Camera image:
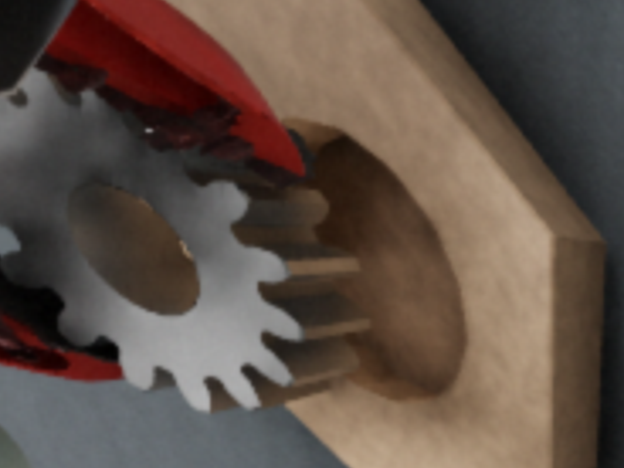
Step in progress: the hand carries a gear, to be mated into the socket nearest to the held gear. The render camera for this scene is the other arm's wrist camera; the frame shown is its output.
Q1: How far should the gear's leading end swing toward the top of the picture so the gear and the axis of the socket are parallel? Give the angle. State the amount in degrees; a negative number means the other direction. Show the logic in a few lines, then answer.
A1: Leading end at (230, 250)
20 mm back along its center line: (158, 251)
If it were straight, that would be at (122, 242)
The difference has a component of 7.8 px toward the bottom of the picture
At about 9.42 px/mm, that's 7.8 / 9.42 = 0.8 mm
Its tail end leans asin(0.8 / 20) = 2° that way, so its leading end points toward the top of the picture
Answer: -2
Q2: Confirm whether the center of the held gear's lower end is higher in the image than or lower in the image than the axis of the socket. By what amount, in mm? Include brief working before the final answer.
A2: Leading end at (230, 250), socket at (357, 273)
Gap along the axis ≈ 20.3 mm
Pushed straight in, it lands at (318, 257)
Its miss has a component of 15.1 px toward the top of the picture
Scale that way ≈ 7.15 px/mm
Offset = 15.1 / 7.15 = 2.1 mm
Answer: 2.1 mm higher
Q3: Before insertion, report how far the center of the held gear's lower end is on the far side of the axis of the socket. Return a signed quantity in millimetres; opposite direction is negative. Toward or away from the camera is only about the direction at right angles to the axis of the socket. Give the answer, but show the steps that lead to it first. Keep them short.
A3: Leading end at (230, 250), socket at (357, 273)
Gap along the axis ≈ 20.3 mm
Pushed straight in, it lands at (318, 257)
Its miss has a component of 34.0 px to the far side
Scale that way ≈ 4.64 px/mm
Offset = 34.0 / 4.64 = 7.3 mm
Answer: 7.3
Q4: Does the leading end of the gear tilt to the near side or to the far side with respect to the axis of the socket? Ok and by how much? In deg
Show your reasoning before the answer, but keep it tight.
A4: Leading end at (230, 250)
20 mm back along its center line: (158, 251)
If it were straight, that would be at (122, 242)
The difference has a component of 29.0 px to the near side
At about 5.69 px/mm, that's 29.0 / 5.69 = 5.1 mm
Its tail end leans asin(5.1 / 20) = 15° that way, so its leading end points to the far side
Answer: 15° to the far side
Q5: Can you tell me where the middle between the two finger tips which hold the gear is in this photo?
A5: (214, 262)
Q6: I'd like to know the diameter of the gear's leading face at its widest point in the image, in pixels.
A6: 388
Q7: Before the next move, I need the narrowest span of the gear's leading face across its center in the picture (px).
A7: 208
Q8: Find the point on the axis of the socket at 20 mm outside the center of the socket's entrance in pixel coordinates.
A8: (275, 268)
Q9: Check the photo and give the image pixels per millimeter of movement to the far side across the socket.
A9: 4.6
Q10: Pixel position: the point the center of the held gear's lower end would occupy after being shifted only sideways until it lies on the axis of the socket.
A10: (274, 268)
